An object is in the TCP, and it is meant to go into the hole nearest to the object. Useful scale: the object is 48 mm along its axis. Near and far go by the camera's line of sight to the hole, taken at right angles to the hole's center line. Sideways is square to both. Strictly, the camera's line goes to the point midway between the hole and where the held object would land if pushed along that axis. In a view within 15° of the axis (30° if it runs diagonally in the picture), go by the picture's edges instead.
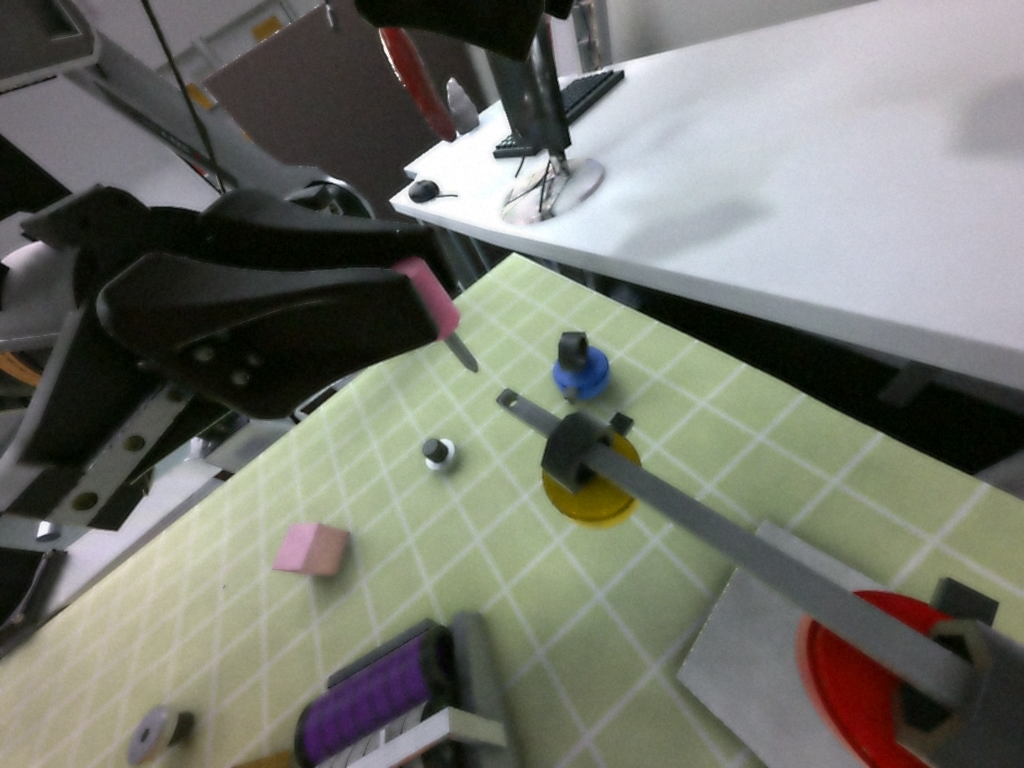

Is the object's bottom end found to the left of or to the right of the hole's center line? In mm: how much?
4.3 mm left

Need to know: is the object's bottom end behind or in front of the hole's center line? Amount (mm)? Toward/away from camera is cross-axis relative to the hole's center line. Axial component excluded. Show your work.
Bottom at (476, 371), hole at (510, 399)
Gap along the axis ≈ 26.6 mm
Pushed straight in, it lands at (503, 405)
Its miss has a component of 0.0 px toward the viewer
Scale that way ≈ 1.65 px/mm
Offset = 0.0 / 1.65 = 0.0 mm
So: 0.0 mm

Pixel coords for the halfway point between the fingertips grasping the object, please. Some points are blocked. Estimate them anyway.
(434, 280)

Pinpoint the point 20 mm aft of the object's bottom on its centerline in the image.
(450, 338)

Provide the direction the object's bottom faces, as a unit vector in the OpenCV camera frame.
[0.39, 0.56, 0.73]

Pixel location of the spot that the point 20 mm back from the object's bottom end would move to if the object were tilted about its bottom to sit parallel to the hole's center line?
(450, 337)
